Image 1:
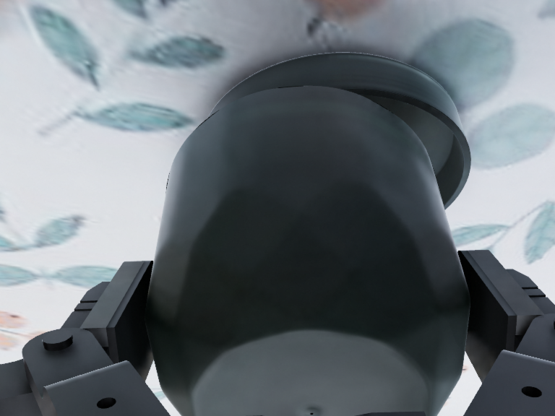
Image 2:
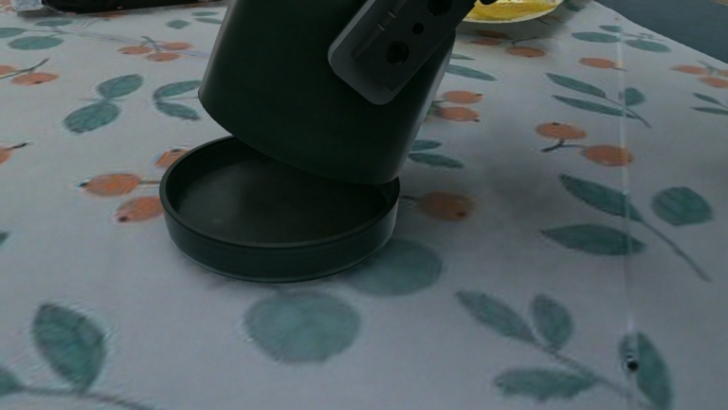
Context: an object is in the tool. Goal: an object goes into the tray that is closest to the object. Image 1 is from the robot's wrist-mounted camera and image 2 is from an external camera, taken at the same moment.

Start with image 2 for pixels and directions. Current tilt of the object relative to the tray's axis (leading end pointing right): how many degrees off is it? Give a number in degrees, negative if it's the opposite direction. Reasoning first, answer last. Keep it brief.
Leading end at (304, 126)
30 mm back along its center line: (335, 48)
If it were straight, that would be at (304, 43)
The difference has a component of 31.9 px right
At about 2.98 px/mm, that's 31.9 / 2.98 = 10.7 mm
Its back end leans asin(10.7 / 30) = 21° that way, so its leading end points left
Answer: -21
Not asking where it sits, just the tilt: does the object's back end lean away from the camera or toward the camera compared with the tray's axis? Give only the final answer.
Away
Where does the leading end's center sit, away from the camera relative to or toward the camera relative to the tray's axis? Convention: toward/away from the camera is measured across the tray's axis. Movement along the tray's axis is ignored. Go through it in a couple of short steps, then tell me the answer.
Image 2: leading end at (304, 126), tray at (282, 178)
Image 1: leading end at (301, 210), tray at (332, 185)
Let g be the gap along the axis, d the offset away from image 2's camera, and s the offset to the right in image 2
s ≈ 8.0 mm
In image 2 it looks 18.5 mm out along the axis: 0.87 g + 0.49 d - 0.01 s = 18.5
In image 1 it looks -9.6 mm across the axis (right is positive): -0.98 d + 0.19 s = -9.6
Solving: g = 15.0 mm, d = 11.3 mm
Answer: Away
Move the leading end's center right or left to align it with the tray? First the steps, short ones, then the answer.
Leading end at (304, 126), tray at (282, 178)
Gap along the axis ≈ 14.9 mm
Pushed straight in, it lands at (304, 163)
Its miss has a component of 22.0 px right
Scale that way ≈ 2.75 px/mm
Offset = 22.0 / 2.75 = 8.0 mm
Answer: Left
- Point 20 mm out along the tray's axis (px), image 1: (337, 240)
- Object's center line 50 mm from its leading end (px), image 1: (308, 343)
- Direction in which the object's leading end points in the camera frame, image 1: [0.00, -0.58, 0.82]
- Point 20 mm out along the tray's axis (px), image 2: (281, 126)
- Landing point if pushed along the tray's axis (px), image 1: (298, 169)
